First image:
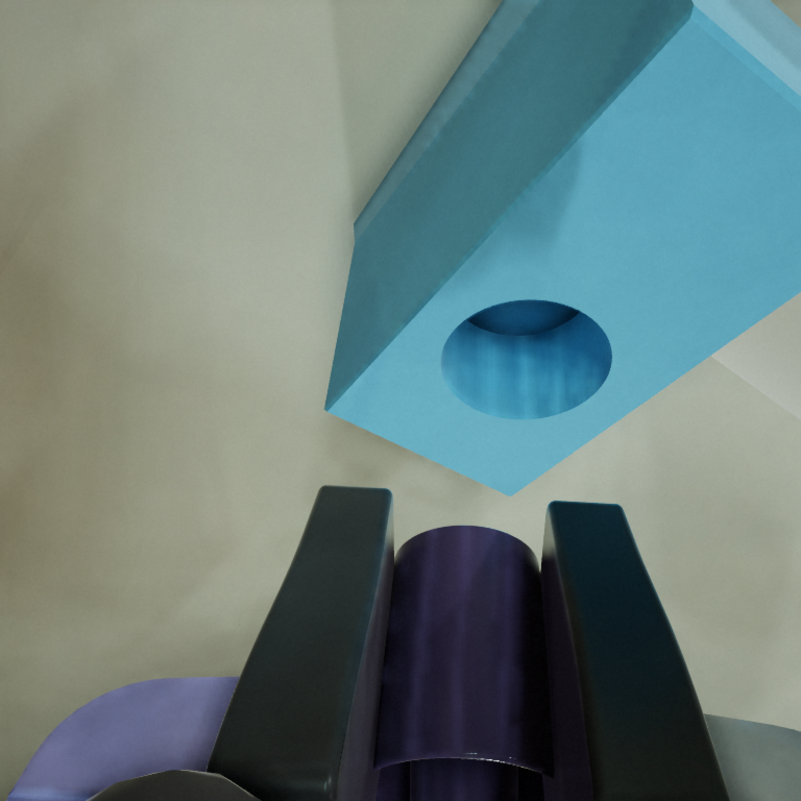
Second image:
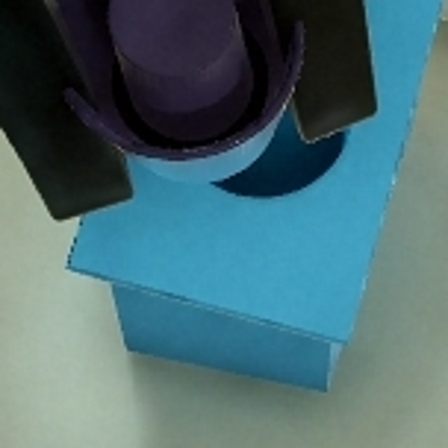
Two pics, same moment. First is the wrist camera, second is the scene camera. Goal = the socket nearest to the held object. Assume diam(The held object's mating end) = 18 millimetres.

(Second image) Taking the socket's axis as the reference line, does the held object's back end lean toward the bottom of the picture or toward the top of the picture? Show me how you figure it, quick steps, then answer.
Leading end at x=197, y=103
20 mm back along its center line: x=180, y=46
If it were straight, that would be at x=181, y=53
The difference has a component of 7.1 px toward the top of the picture
At about 12.68 px/mm, that's 7.1 / 12.68 = 0.6 mm
Its back end leans asin(0.6 / 20) = 2° that way, so its leading end points toward the bottom of the picture
=> Up
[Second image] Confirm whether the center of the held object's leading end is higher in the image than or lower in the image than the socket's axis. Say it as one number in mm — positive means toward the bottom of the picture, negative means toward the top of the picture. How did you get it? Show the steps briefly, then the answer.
Leading end at x=197, y=103, socket at x=261, y=107
Gap along the axis ≈ 27.7 mm
Pushed straight in, it lands at x=211, y=148
Its miss has a component of 42.2 px toward the bottom of the picture
Scale that way ≈ 8.38 px/mm
Offset = 42.2 / 8.38 = 5.0 mm
=> 5.0
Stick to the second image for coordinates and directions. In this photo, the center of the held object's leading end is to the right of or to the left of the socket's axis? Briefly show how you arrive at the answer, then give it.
Leading end at x=197, y=103, socket at x=261, y=107
Gap along the axis ≈ 27.7 mm
Pushed straight in, it lands at x=211, y=148
Its miss has a component of 49.4 px left
Scale that way ≈ 8.63 px/mm
Offset = 49.4 / 8.63 = 5.7 mm
=> Left
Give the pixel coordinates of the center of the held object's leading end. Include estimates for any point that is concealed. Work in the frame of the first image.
x=465, y=564
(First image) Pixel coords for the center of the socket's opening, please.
x=525, y=364
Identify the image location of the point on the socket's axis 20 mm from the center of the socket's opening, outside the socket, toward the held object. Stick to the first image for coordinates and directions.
x=531, y=493
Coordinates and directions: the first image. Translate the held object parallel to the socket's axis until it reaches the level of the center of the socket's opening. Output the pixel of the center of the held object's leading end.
x=468, y=378
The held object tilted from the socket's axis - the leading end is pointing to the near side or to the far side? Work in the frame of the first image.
Far side
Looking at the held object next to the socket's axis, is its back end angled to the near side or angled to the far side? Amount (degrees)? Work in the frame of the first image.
Near side, 2 deg
